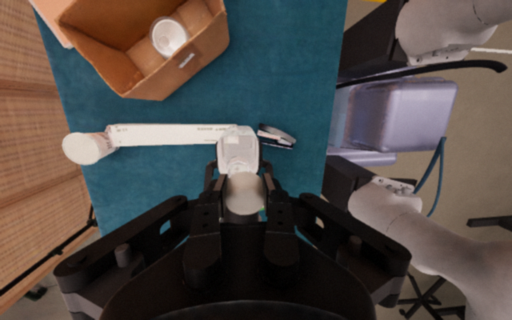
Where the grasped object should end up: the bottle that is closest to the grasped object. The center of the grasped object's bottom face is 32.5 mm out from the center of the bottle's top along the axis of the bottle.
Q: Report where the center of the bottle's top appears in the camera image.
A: (238,172)

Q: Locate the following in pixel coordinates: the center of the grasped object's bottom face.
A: (245,185)

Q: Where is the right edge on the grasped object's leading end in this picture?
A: (262,185)

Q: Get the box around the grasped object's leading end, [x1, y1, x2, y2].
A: [226, 171, 262, 197]

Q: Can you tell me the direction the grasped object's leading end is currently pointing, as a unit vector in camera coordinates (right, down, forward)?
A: [-0.05, -0.58, 0.82]

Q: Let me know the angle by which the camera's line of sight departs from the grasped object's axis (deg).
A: 44°

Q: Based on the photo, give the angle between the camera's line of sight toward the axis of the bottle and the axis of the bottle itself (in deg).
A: 21°

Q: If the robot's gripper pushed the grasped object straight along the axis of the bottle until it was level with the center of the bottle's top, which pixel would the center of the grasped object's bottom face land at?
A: (244,172)

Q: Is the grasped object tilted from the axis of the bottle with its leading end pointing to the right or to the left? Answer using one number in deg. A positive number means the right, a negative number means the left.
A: 1

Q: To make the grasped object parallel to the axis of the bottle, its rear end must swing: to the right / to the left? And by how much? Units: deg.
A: right, 1°

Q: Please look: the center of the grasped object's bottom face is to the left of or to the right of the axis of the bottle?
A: right

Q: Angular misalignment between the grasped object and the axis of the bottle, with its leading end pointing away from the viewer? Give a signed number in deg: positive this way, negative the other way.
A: -18

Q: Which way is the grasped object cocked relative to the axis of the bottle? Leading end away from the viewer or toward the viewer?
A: toward
